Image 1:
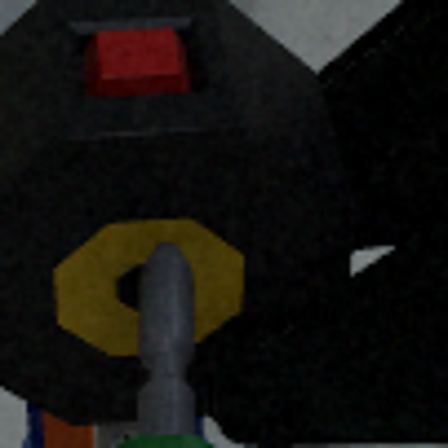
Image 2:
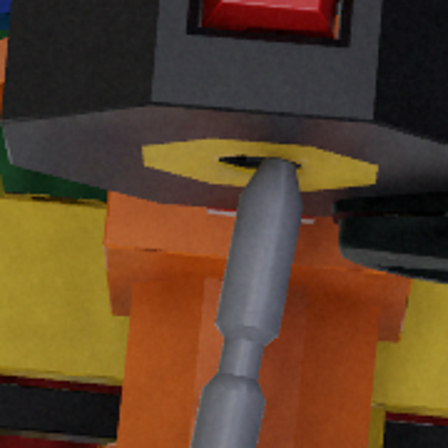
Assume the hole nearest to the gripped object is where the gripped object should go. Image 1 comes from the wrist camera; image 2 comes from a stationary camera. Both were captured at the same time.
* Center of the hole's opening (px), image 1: [149, 289]
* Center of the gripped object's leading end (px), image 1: [166, 249]
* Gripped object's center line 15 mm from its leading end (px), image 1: [166, 346]
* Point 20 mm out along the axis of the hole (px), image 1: [170, 416]
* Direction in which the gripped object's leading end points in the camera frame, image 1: [-0.02, -0.76, 0.65]
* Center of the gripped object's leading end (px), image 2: [279, 159]
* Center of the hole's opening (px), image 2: [260, 164]
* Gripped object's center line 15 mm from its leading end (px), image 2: [249, 317]
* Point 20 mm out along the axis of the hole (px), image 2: [244, 373]
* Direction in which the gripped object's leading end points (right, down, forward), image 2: [0.18, -0.97, 0.14]
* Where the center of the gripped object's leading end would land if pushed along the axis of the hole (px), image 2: [280, 151]
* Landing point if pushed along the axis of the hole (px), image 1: [165, 244]

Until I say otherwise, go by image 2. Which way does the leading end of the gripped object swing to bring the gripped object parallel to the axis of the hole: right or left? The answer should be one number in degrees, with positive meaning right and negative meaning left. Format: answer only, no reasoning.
-7

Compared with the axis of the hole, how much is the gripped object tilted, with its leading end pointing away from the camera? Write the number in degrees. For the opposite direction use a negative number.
-1

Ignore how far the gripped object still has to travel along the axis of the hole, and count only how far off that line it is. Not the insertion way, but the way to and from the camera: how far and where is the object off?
7.0 mm too close to the camera

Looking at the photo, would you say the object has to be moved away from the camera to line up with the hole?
Yes

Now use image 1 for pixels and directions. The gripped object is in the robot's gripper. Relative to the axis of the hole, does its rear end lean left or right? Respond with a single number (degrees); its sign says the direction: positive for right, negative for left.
-7

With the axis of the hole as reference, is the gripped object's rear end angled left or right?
Left
